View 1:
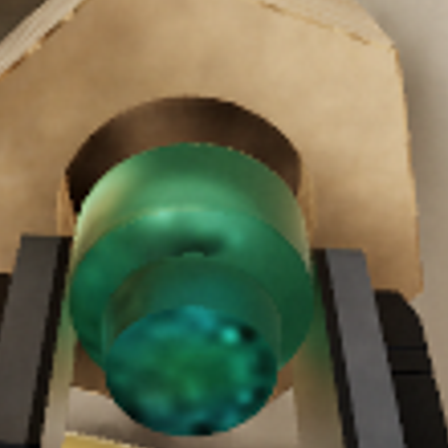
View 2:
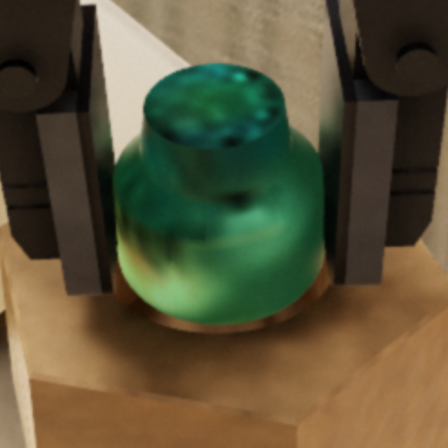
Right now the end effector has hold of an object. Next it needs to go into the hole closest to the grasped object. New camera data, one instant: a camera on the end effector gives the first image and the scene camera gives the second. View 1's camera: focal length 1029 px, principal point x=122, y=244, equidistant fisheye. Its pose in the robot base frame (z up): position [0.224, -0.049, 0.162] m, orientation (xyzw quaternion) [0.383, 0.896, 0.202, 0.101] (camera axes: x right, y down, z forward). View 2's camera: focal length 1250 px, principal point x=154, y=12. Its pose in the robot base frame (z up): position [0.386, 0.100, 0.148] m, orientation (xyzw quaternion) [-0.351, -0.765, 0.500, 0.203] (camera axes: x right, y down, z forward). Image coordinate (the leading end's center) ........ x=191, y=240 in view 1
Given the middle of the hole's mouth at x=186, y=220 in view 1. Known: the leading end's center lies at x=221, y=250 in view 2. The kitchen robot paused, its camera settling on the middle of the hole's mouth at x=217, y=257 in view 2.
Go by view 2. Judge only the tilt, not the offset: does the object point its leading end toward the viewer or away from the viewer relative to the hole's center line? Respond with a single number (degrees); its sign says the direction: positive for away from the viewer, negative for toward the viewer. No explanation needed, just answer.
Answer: 8
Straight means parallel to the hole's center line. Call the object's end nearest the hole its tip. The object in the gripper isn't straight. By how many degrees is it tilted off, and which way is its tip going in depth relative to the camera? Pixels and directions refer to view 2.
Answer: 8°, tip away from the camera
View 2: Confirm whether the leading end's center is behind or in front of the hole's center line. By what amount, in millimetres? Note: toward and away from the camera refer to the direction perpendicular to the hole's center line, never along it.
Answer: In front, 1.8 mm
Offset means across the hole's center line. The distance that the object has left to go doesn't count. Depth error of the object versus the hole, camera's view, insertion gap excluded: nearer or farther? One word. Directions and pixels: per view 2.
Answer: nearer
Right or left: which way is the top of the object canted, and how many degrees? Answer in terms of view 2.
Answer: Left, 2 degrees
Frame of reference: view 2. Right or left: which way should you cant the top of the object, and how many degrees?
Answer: Right, 2 degrees
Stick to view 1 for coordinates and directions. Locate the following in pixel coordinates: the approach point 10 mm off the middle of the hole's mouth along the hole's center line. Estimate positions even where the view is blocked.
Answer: x=189, y=252
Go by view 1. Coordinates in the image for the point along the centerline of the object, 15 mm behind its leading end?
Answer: x=190, y=306
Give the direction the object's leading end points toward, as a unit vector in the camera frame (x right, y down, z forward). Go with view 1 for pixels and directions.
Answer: [0.06, -0.56, 0.83]
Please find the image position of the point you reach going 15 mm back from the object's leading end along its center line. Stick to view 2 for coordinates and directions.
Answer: x=217, y=175
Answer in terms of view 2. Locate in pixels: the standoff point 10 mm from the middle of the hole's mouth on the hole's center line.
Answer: x=215, y=202
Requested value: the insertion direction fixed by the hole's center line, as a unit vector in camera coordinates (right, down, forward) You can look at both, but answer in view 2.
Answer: [0.04, 0.91, 0.42]
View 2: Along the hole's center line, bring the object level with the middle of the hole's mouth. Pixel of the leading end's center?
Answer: x=221, y=264
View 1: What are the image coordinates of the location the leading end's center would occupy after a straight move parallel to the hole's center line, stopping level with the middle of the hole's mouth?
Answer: x=190, y=232
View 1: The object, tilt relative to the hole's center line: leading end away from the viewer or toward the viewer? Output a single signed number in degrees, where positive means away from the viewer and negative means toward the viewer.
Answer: -8
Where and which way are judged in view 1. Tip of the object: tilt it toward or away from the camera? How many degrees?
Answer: Away, 8°
